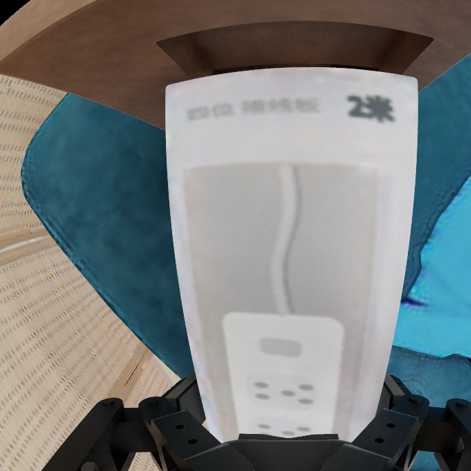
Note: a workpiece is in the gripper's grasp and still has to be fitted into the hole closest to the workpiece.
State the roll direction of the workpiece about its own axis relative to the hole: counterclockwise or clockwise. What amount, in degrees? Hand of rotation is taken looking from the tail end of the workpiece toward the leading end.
Counterclockwise, 6°
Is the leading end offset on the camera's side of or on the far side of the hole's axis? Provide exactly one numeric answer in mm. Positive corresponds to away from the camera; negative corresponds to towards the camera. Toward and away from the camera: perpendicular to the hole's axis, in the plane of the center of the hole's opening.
4.7
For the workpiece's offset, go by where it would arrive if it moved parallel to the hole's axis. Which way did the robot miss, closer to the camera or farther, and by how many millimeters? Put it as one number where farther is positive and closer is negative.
+4.7 mm
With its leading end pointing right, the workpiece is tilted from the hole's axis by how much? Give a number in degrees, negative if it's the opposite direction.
1
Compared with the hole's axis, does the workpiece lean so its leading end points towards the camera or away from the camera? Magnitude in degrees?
Towards, 4°
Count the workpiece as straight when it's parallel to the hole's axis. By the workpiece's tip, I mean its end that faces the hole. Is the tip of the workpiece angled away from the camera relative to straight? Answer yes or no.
no
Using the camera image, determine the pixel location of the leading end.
(295, 94)
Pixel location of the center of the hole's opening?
(295, 66)
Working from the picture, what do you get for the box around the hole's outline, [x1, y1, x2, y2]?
[154, 38, 435, 101]
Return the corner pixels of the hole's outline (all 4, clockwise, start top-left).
(154, 41), (435, 38), (379, 99), (212, 101)
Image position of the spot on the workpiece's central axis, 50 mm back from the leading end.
(294, 211)
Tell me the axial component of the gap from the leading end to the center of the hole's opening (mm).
11.1 mm
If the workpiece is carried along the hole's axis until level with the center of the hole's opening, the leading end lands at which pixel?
(295, 71)
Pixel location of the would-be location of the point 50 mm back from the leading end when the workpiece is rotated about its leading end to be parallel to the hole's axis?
(297, 211)
